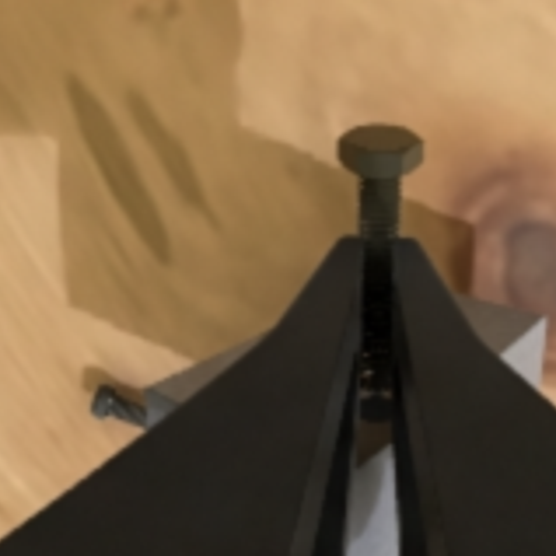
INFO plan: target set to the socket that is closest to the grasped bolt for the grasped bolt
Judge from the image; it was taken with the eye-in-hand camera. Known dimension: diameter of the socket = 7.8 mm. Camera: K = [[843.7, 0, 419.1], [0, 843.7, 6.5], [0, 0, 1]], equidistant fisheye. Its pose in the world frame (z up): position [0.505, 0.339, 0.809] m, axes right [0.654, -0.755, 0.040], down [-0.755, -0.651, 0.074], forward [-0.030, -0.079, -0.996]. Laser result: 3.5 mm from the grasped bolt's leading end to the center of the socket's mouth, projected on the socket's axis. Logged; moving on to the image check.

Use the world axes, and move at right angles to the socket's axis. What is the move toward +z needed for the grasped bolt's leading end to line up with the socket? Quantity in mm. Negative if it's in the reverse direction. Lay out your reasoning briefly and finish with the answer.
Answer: Move to the right ≈ 0.2 mm, along [0.62, -0.78, 0.01]
Move away from the viewer ≈ -1.6 mm, along [0.00, -0.01, -1.00]
z: 0.2 × 0.01 + -1.6 × -1.0 = 1.6 mm
=> 1.6
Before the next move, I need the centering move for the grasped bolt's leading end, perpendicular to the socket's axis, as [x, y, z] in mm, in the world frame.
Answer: [0.1, -0.1, 1.6]
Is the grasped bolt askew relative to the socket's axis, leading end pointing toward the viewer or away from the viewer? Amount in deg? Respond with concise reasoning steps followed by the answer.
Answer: If it were straight, the grasped bolt would be seen about 60° from end-on
It's seen about 52° from end-on
Its rear end leans 60 - 52 = 8° toward the viewer, so its leading end points away from the viewer
=> 8° away
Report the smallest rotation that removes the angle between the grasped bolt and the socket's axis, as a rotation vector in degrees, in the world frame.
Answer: [-5, 7, -1]
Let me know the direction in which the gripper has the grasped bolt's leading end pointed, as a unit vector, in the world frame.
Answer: [-0.77, -0.62, -0.15]
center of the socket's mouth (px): (376, 409)
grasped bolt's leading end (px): (376, 384)
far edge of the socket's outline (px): (376, 395)
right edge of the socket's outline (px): (403, 409)
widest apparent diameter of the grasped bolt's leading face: 39 px
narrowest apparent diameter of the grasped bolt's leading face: 23 px
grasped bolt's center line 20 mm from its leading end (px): (378, 274)
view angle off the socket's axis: 58°
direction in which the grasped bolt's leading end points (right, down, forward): [-0.04, 0.97, 0.22]
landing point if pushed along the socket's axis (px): (375, 403)
